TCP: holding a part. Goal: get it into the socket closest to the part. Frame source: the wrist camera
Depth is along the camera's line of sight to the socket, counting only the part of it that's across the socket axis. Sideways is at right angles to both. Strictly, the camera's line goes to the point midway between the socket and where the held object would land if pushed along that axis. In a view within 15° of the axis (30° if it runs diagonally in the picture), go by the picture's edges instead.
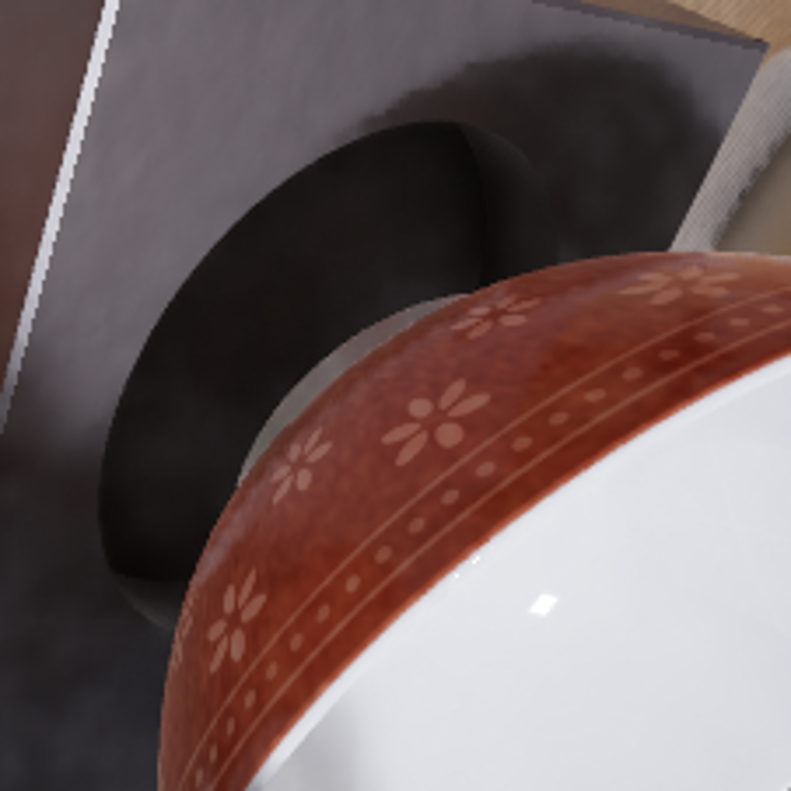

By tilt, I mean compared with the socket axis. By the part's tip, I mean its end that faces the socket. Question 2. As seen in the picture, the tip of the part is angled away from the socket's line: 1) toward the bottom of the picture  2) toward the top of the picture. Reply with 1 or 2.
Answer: 2
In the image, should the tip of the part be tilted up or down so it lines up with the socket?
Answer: down
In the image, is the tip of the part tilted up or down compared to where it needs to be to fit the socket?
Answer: up
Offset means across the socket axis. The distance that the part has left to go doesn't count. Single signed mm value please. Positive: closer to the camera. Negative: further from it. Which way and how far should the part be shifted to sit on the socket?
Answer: 4.2
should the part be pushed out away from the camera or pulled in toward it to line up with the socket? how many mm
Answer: pulled in toward the camera, 4.2 mm
